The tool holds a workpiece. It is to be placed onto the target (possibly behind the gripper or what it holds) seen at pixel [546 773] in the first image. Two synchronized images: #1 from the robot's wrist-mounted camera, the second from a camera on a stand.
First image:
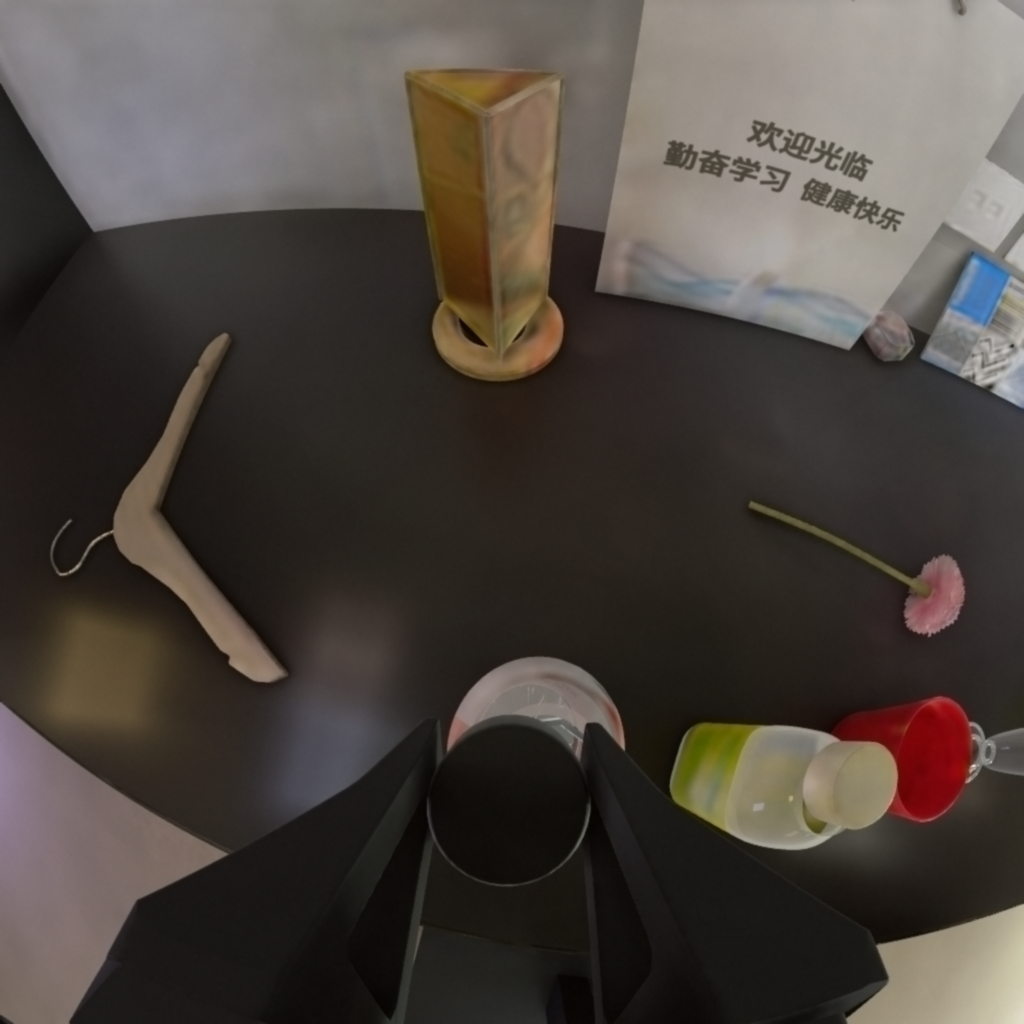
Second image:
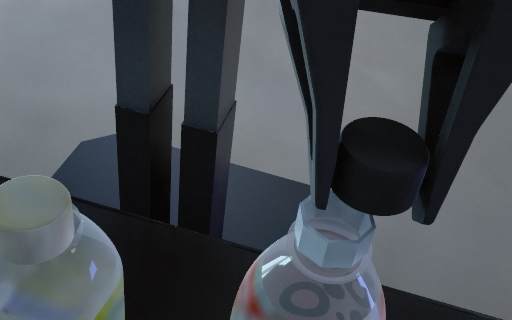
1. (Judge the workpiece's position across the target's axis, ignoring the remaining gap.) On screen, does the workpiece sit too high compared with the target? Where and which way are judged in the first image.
No

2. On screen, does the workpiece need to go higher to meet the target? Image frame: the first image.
Yes

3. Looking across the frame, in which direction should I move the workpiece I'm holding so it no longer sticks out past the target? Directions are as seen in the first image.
To the right.

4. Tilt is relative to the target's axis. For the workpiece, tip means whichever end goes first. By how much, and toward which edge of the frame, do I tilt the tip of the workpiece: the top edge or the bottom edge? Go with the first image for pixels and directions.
3.9° toward the bottom edge

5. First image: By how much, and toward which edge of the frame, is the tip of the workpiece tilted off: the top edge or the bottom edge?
3.9° toward the top edge
